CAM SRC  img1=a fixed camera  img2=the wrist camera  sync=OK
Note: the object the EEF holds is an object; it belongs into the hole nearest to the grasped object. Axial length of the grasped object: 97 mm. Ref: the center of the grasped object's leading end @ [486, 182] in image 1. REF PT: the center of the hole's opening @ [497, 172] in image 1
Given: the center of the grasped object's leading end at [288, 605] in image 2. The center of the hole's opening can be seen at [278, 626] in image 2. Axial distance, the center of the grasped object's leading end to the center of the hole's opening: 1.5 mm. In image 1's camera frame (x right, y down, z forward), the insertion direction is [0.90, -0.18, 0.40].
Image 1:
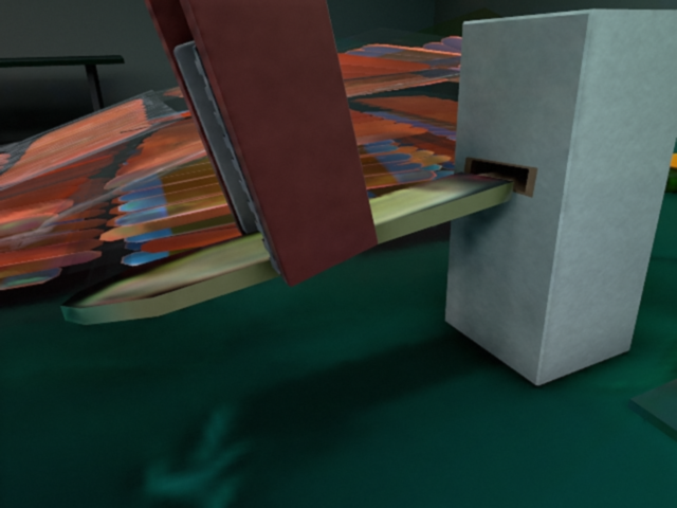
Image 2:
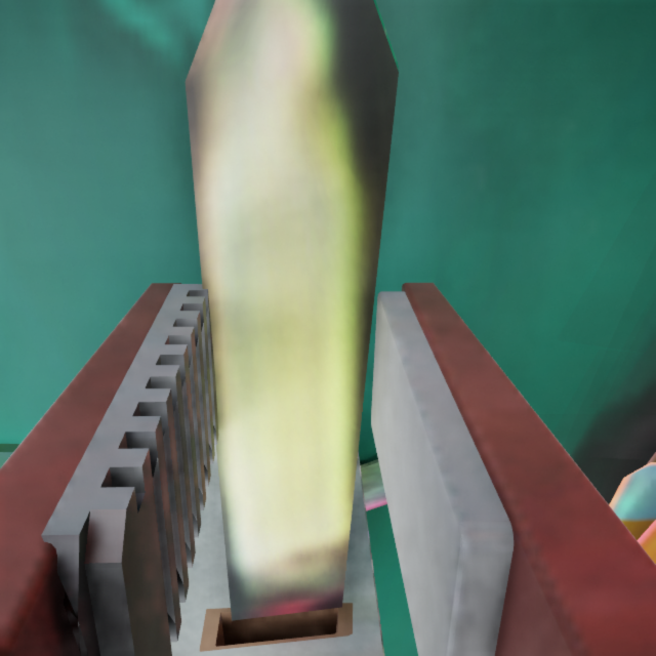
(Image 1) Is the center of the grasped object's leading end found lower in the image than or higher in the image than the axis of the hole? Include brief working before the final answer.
Leading end at [486, 182], hole at [497, 172]
Gap along the axis ≈ 1.5 mm
Pushed straight in, it lands at [491, 182]
Its miss has a component of 8.3 px toward the bottom of the picture
Scale that way ≈ 4.12 px/mm
Offset = 8.3 / 4.12 = 2.0 mm
=> Lower
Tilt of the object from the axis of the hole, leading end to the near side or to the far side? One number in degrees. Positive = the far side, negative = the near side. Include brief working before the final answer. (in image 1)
If it were straight, the object would be seen about 49° from end-on
It's seen about 52° from end-on
Its back end leans 52 - 49 = 3° to the far side, so its leading end points to the near side
=> -3
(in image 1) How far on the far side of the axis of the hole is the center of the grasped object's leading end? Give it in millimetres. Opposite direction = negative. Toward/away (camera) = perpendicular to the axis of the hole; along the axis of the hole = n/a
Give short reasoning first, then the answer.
Image 1: leading end at [486, 182], hole at [497, 172]
Image 2: leading end at [288, 605], hole at [278, 626]
Let g be the gap along the axis, d the offset away from image 1's camera, and s the offset downward in image 1
s ≈ 2.0 mm
In image 1 it looks 2.7 mm out along the axis: 0.74 g + 0.67 d - 0.01 s = 2.7
In image 2 it looks 1.7 mm across the axis (right is positive): 0.96 d - 0.28 s = 1.7
Solving: g = 1.5 mm, d = 2.4 mm
=> 2.4
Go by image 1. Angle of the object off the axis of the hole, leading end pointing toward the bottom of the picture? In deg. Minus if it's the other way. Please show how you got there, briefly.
Leading end at [486, 182]
50 mm back along its center line: [300, 240]
If it were straight, that would be at [297, 214]
The difference has a component of 26.7 px toward the bottom of the picture
At about 4.81 px/mm, that's 26.7 / 4.81 = 5.6 mm
Its back end leans asin(5.6 / 50) = 6° that way, so its leading end points toward the top of the picture
=> -6
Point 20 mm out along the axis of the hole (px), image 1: [428, 183]
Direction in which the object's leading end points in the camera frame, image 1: [0.89, -0.29, 0.35]
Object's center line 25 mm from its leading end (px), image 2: [287, 496]
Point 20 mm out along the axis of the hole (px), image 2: [276, 557]
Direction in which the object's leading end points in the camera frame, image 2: [-0.03, 0.85, 0.53]
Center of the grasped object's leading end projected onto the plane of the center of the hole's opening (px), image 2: [288, 610]
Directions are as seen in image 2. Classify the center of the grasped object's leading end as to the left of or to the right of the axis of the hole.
Right
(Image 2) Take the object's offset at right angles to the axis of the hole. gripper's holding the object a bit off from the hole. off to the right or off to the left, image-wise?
to the right
